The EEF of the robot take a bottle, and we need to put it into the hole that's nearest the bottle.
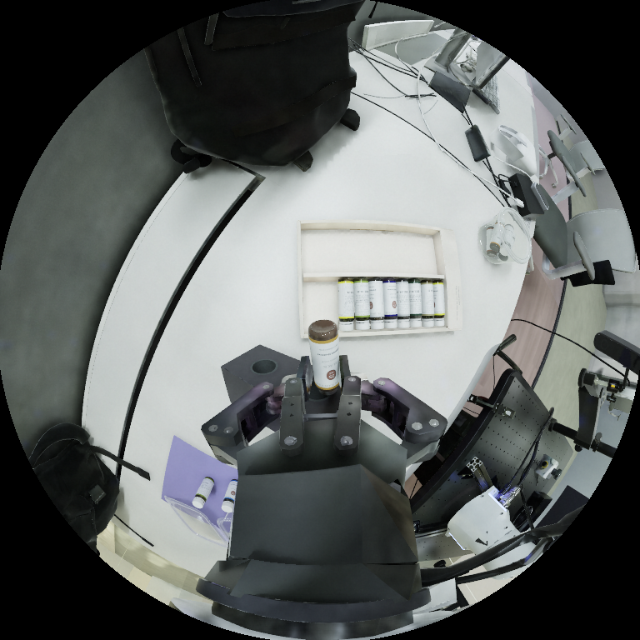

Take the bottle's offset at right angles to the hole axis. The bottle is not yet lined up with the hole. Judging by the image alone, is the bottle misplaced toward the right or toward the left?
Toward the right
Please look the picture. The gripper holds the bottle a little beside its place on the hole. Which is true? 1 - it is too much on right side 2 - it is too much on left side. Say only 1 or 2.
1
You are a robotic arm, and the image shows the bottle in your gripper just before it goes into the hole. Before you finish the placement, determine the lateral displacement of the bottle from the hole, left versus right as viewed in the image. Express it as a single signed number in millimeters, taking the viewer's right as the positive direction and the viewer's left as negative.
+11 mm
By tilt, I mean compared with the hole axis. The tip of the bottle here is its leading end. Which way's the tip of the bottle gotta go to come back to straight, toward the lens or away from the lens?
Toward
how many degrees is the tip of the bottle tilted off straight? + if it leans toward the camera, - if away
-8°
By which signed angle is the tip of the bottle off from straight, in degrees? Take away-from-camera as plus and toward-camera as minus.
+8°
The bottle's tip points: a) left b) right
b
